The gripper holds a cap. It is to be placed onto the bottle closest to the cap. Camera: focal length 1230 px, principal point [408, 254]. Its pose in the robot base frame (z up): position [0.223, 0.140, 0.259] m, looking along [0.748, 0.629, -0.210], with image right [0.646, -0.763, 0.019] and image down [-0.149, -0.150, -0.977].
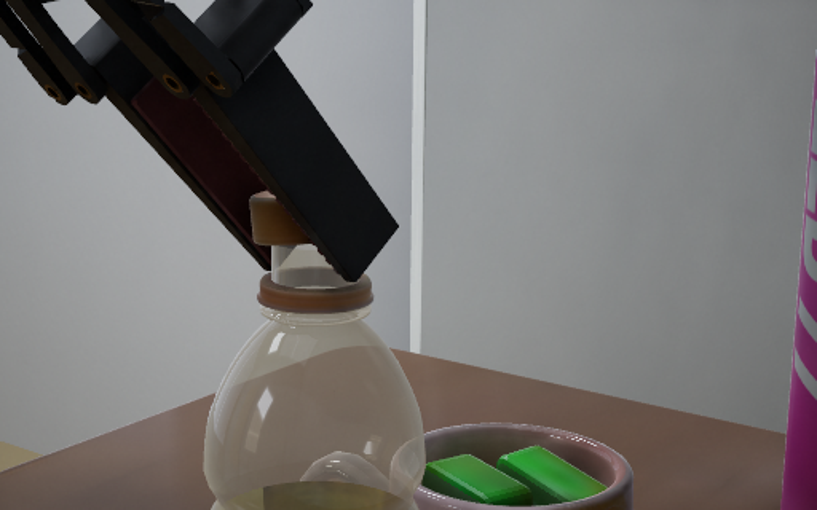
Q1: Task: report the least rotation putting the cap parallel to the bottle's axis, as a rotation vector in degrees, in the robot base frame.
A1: [6, 3, 0]
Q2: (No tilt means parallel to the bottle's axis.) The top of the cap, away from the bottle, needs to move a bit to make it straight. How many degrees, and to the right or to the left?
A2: 7° to the right
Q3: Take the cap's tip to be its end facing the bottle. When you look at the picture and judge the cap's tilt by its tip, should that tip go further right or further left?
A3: The tip should go further left.
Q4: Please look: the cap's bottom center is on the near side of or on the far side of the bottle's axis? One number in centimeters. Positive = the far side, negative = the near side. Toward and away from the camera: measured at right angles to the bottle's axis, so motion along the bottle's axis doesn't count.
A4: +0.34
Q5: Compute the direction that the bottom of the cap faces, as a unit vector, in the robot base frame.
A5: [0.05, -0.11, -0.99]
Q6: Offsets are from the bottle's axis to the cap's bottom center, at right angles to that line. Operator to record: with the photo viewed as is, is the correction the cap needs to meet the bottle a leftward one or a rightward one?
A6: Rightward
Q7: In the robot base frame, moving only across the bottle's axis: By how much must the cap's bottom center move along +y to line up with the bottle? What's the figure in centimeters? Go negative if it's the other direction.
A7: -0.41
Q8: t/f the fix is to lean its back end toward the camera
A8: true
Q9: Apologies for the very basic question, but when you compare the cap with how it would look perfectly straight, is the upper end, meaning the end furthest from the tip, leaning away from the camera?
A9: Yes
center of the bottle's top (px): [315, 278]
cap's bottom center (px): [307, 235]
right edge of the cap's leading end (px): [362, 229]
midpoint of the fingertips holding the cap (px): [324, 242]
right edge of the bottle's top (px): [371, 278]
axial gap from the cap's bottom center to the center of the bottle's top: 1.23 cm
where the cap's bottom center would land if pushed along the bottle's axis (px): [307, 275]
